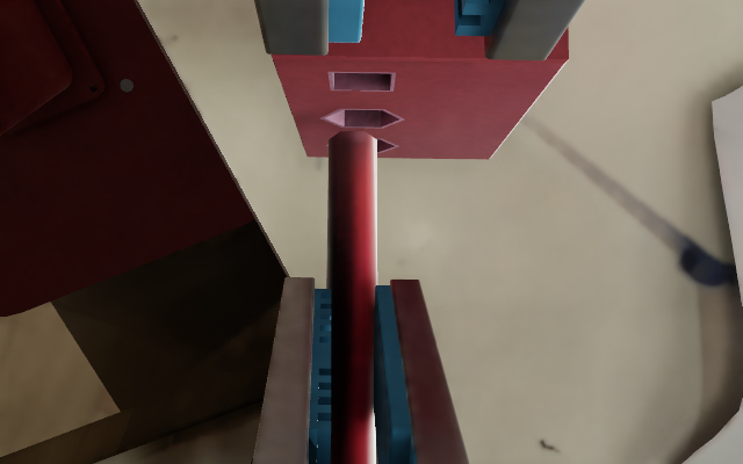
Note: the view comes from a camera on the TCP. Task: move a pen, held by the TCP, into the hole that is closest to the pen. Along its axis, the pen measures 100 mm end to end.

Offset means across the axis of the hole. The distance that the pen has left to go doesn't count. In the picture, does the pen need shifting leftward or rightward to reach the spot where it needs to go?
It needs shifting rightward.
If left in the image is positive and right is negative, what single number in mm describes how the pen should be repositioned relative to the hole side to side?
-2.0 mm
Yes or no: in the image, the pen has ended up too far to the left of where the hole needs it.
Yes
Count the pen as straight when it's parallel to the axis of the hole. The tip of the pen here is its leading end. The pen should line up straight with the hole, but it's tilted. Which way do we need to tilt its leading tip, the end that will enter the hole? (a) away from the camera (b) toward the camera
b
